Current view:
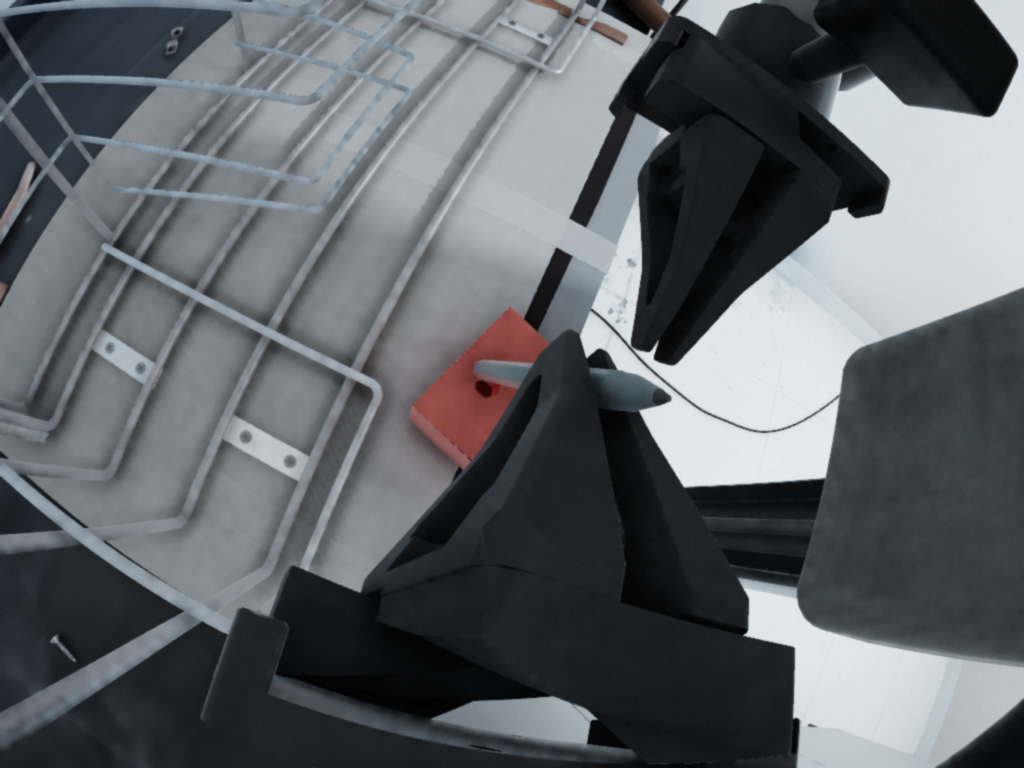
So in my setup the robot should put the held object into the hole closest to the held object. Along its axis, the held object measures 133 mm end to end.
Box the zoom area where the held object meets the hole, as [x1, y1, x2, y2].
[420, 320, 520, 420]
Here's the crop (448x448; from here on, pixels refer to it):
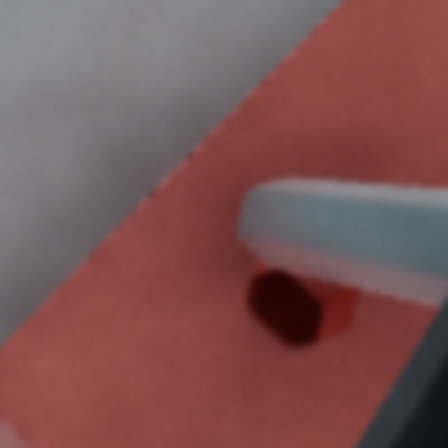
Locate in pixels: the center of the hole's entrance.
[304, 289]
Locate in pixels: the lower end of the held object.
[279, 222]
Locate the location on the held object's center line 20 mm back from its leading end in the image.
[335, 231]
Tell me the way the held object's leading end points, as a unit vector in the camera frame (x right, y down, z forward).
[-0.31, -0.07, 0.95]
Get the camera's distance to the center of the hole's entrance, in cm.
21.4 cm
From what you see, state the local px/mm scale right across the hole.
10.0
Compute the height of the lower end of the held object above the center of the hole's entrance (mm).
3.5
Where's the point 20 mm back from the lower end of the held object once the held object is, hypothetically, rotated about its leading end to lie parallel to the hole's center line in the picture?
[323, 169]
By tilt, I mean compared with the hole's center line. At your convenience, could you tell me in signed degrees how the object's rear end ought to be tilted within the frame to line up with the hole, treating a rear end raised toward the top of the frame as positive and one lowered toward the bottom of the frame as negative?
+15°
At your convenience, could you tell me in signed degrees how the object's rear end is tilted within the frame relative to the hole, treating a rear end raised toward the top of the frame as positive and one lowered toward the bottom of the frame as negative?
-15°
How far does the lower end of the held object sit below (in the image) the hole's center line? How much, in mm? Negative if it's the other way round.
-5.7
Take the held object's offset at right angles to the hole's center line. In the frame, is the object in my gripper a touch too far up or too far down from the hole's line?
up
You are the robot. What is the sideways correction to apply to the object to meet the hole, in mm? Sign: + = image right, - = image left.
+3.3 mm
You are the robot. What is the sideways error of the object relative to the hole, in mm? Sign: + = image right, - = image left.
-3.3 mm
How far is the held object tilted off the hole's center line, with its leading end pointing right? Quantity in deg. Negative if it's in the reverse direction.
-4
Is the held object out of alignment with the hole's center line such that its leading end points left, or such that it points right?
left
